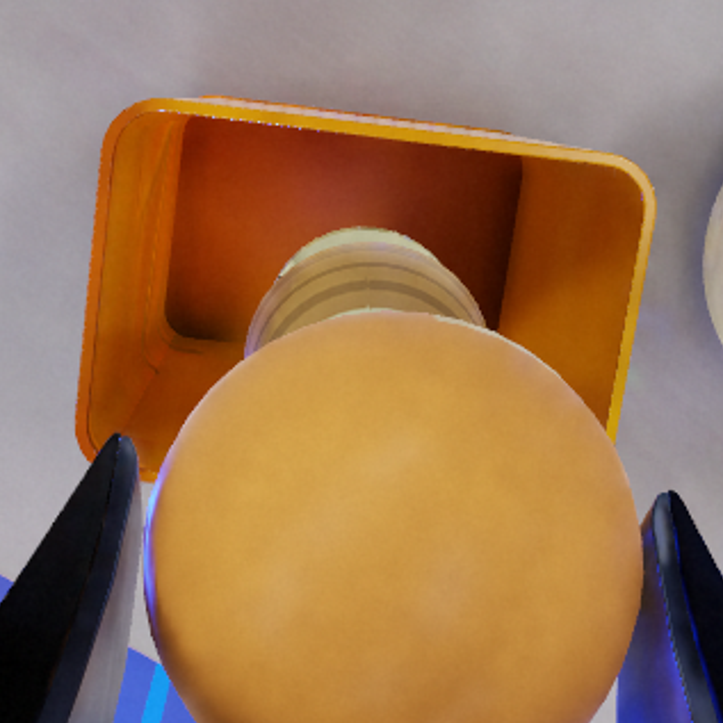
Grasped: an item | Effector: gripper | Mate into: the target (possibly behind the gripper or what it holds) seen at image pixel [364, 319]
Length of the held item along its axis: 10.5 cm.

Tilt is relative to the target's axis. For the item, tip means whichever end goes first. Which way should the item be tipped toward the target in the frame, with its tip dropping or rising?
dropping

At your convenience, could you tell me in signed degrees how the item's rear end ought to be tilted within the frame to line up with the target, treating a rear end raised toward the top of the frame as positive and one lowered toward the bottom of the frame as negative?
+5°

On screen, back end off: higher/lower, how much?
Lower, 5°
